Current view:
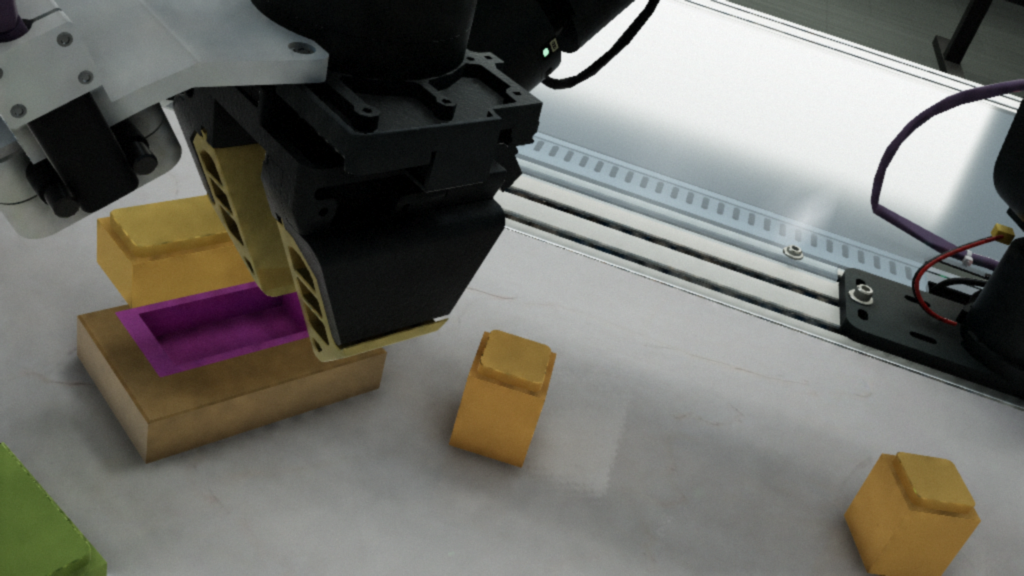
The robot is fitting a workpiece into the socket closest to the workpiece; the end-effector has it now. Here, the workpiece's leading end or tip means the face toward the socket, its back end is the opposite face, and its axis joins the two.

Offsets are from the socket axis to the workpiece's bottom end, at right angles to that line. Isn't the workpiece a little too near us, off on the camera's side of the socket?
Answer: Yes

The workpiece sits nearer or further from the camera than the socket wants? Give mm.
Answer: Nearer, 10.4 mm.

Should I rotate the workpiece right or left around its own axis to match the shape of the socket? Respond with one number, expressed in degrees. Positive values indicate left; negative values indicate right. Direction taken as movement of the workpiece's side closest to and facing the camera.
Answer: 0

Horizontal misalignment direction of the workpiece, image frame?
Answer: left

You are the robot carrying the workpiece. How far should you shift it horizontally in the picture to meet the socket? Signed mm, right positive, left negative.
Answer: +16.5 mm

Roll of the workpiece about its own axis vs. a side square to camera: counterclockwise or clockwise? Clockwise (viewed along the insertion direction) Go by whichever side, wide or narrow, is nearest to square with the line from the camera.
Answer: Counterclockwise

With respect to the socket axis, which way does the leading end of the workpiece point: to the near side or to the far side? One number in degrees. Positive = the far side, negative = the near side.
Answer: -1
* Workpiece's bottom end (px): (196, 268)
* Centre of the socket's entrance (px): (234, 319)
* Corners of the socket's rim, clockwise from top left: (138, 313), (285, 280), (325, 325), (175, 365)
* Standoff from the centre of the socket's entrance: 32.0 mm
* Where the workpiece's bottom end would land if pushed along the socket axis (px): (190, 332)
